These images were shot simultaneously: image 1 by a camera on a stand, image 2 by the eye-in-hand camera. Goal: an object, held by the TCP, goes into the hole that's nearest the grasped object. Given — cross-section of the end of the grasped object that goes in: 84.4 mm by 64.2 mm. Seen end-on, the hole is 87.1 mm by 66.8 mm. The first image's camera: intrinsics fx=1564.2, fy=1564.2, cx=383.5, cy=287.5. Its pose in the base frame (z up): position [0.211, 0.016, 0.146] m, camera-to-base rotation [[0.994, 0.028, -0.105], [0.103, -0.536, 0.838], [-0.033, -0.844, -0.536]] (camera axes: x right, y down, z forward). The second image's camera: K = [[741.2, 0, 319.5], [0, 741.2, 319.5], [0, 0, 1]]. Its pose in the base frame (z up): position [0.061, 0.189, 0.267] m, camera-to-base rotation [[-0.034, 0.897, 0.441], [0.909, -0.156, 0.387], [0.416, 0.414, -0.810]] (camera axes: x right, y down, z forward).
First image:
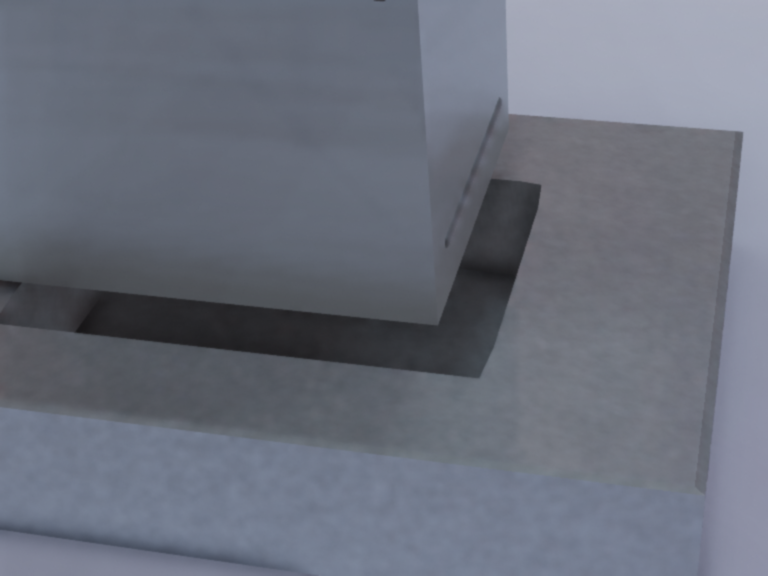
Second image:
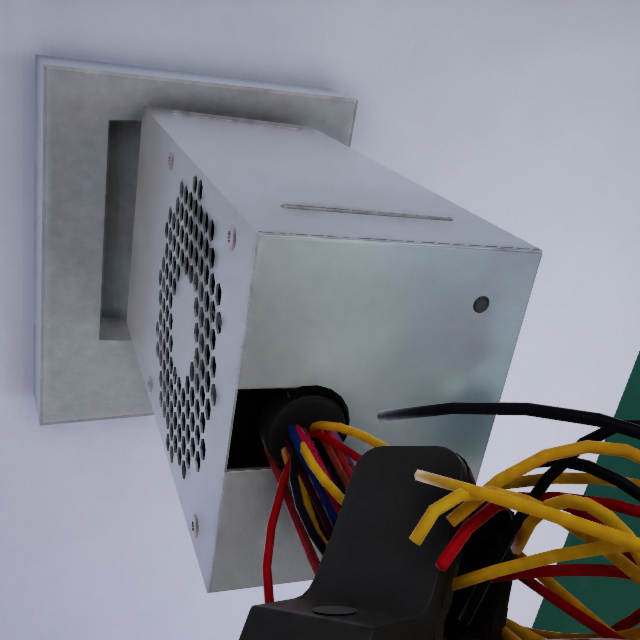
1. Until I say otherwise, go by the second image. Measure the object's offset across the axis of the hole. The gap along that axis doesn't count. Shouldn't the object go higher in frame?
No
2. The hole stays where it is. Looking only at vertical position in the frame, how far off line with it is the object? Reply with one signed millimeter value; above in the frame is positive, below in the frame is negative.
+5.4 mm
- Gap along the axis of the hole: 4.7 mm
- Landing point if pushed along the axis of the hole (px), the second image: [213, 221]
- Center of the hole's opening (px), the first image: [284, 248]
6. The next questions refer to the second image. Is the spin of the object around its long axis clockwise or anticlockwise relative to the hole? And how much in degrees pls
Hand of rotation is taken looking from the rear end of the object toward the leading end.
Clockwise, 1°
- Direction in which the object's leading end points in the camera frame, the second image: [-0.34, -0.40, 0.85]
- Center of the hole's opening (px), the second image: [190, 237]
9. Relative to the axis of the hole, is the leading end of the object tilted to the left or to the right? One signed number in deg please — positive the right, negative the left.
5
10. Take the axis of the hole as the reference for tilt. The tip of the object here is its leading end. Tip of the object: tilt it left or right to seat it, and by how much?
Left by 5°
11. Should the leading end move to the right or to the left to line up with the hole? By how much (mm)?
Left, 9.7 mm
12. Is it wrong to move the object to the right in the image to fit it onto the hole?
Yes
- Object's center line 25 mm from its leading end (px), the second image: [233, 245]
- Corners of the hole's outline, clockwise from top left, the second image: [108, 118], [284, 132], [256, 334], [98, 341]
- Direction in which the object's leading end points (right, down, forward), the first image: [0.07, 0.80, 0.60]
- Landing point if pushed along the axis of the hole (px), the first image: [262, 222]
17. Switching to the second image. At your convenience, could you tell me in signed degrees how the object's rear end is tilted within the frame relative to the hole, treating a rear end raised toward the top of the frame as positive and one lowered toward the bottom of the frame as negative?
+2°
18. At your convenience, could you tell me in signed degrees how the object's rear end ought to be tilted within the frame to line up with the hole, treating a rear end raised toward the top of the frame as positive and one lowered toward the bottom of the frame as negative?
-2°
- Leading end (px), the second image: [217, 225]
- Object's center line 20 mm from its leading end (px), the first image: [248, 108]
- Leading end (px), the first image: [261, 200]
